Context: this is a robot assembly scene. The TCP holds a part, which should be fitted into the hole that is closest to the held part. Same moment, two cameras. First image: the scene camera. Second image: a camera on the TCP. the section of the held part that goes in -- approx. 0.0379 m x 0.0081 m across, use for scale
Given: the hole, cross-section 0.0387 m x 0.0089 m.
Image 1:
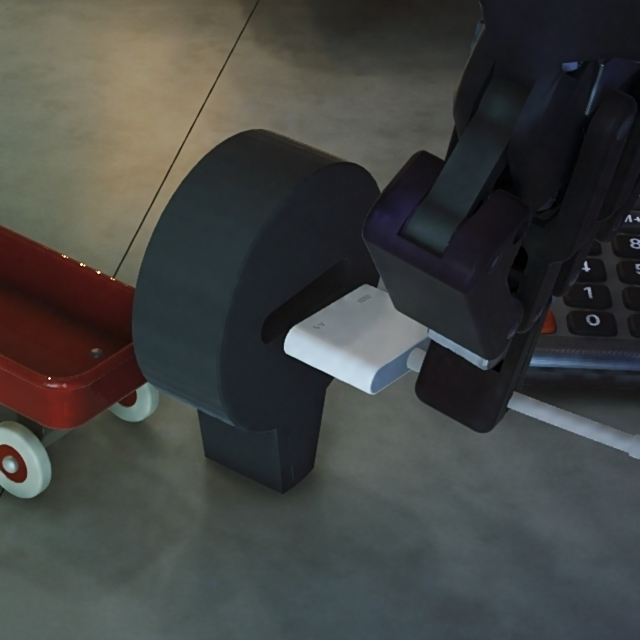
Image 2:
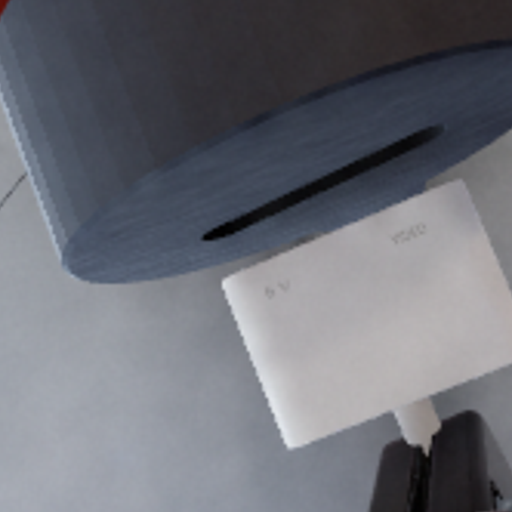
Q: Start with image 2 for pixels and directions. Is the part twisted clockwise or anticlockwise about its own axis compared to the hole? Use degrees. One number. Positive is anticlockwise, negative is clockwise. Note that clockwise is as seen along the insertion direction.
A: -7
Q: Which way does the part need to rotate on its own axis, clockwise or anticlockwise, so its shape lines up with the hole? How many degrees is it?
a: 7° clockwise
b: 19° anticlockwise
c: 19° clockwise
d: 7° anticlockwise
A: d
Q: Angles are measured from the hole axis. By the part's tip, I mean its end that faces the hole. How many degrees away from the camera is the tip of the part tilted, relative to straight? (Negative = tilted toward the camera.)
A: -2°
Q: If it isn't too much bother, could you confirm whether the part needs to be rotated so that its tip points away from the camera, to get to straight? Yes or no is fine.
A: Yes
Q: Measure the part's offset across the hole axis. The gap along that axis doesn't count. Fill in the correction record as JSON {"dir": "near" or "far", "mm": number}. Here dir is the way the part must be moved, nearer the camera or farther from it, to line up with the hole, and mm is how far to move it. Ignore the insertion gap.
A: {"dir": "near", "mm": 2}
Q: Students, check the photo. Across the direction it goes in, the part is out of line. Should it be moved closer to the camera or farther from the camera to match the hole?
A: Closer
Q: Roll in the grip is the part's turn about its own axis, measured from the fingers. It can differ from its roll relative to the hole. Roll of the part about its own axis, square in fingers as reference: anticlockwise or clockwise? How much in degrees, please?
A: clockwise, 8°
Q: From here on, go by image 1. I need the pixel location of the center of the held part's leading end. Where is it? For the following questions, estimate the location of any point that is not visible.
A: (327, 317)
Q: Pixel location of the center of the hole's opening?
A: (306, 300)
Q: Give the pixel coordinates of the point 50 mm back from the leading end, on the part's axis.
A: (494, 396)
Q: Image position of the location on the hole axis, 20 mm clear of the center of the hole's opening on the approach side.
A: (371, 328)
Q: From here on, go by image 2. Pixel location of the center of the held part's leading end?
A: (339, 232)
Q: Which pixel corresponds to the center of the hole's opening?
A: (320, 185)
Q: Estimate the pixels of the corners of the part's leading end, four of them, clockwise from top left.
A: (216, 281), (462, 176), (459, 184), (230, 282)
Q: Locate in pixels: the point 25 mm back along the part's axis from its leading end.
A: (406, 393)
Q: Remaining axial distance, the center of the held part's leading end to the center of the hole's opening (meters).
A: 0.007 m
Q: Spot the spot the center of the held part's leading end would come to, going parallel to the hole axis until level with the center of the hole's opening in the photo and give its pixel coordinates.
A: (321, 189)
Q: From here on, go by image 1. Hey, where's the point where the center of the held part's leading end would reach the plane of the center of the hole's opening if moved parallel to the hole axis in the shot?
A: (305, 308)
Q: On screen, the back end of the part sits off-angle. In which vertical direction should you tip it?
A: Up
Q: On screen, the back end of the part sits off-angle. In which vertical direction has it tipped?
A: Down
